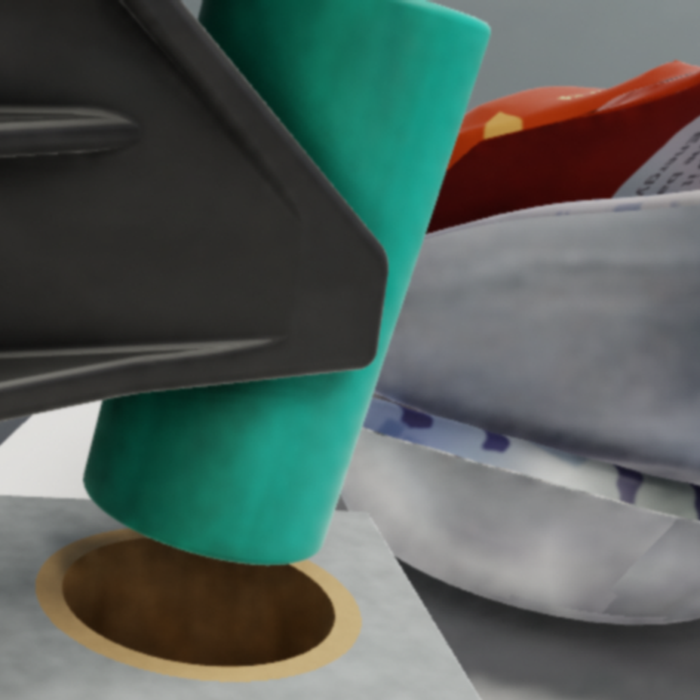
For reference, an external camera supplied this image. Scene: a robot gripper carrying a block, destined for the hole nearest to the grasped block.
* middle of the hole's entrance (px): (198, 596)
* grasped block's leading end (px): (202, 513)
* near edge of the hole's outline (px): (190, 664)
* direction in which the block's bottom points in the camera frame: [-0.25, 0.89, 0.37]
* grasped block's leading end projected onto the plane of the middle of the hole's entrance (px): (193, 582)
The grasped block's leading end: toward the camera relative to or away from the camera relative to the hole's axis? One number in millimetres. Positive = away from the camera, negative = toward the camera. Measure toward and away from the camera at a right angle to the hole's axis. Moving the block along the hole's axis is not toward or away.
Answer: +3.5
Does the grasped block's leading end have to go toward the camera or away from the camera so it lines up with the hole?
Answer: toward
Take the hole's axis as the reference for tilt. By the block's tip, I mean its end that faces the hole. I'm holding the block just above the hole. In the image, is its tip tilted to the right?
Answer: No
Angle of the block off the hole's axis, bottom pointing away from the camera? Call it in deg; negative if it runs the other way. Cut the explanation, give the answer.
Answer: -5
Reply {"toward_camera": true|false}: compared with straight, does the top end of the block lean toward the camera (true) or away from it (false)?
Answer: {"toward_camera": false}
